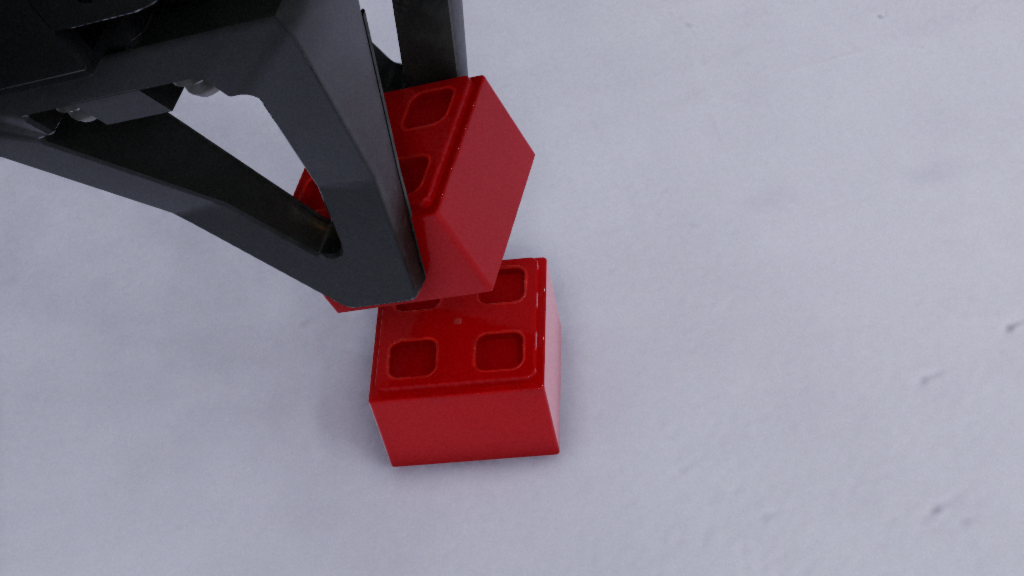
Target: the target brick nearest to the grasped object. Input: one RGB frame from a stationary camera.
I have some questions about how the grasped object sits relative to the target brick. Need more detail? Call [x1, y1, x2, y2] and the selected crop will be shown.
[260, 60, 620, 420]
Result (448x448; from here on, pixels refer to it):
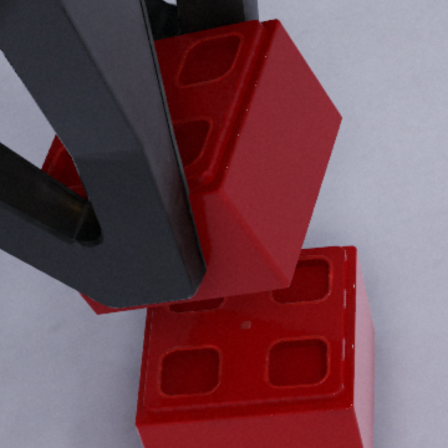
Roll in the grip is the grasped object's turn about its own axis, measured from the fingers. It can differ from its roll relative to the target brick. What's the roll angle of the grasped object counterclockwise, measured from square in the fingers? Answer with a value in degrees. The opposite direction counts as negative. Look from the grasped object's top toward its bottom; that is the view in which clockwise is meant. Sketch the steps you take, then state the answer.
Across its bottom, its midline runs from [126, 230] to [318, 199]
Square in the fingers, that would run from [127, 230] to [317, 199]
So it's rolled about 0°
Final answer: 0
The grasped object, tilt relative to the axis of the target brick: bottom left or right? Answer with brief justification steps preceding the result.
Bottom at [220, 215]
10 mm back along its center line: [184, 166]
If it were straight, that would be at [205, 163]
The difference has a component of 21.2 px left
At about 7.49 px/mm, that's 21.2 / 7.49 = 2.8 mm
Its top leans asin(2.8 / 10) = 16° that way, so its bottom points right
Final answer: right
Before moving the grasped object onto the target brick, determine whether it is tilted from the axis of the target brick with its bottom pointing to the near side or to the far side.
near side
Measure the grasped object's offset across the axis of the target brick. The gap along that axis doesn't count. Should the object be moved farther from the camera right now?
No
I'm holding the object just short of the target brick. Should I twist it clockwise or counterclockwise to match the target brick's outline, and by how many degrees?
Counterclockwise, 13 degrees.
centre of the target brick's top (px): [245, 324]
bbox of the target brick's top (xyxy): [140, 242, 346, 410]
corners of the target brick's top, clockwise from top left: [155, 260], [346, 242], [342, 393], [140, 410]
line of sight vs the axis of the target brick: 43 degrees
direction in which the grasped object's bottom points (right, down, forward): [0.45, 0.63, 0.63]
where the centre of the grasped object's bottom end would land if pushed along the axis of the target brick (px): [247, 314]
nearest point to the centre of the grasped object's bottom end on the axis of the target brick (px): [217, 225]
